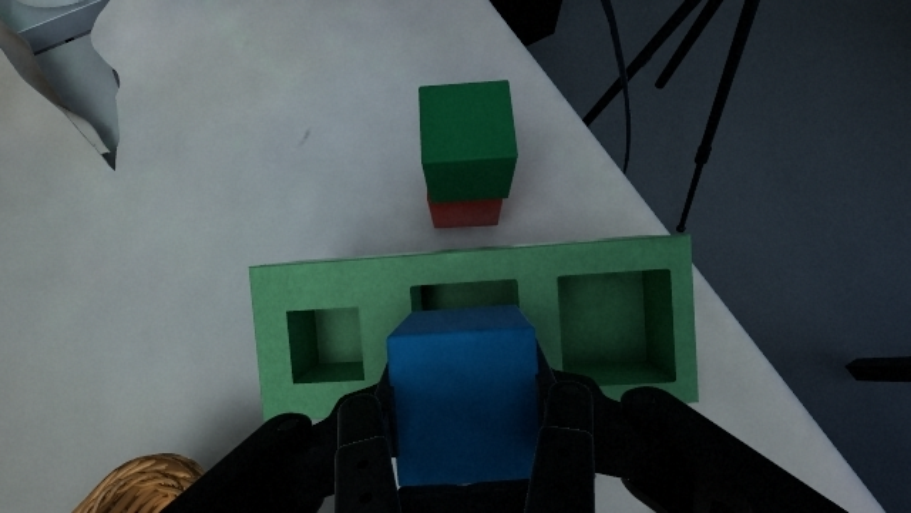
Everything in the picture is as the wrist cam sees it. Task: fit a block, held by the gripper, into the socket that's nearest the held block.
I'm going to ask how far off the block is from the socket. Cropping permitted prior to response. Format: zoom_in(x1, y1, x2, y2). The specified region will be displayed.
zoom_in(330, 210, 610, 490)
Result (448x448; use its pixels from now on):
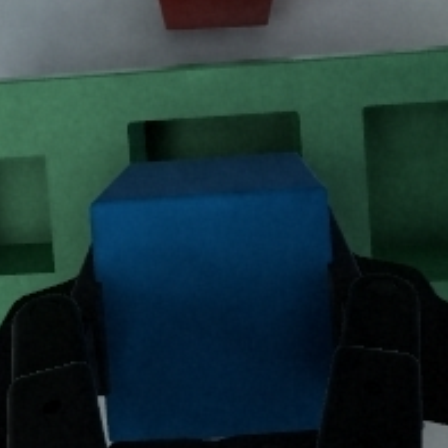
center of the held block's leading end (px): (219, 244)
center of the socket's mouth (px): (218, 204)
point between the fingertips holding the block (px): (216, 240)
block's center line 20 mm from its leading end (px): (218, 268)
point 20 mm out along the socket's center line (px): (216, 225)
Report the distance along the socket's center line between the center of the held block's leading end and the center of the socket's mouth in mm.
Can't tell exactly when looking along the axis: about 0 to 19 mm. A side view would settle it.
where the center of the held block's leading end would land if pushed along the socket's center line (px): (219, 241)
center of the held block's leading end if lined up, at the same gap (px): (218, 207)
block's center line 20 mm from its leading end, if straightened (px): (216, 270)
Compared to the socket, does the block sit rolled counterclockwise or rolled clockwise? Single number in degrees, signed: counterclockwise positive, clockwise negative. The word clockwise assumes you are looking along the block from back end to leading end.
0
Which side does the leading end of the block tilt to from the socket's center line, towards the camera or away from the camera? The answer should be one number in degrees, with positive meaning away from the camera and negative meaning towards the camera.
2
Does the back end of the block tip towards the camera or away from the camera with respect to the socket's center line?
towards
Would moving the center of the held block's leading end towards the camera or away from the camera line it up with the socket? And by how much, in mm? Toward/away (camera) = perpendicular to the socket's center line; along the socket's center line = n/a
10.7 mm towards
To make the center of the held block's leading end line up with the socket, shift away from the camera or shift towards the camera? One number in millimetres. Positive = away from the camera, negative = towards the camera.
-10.7
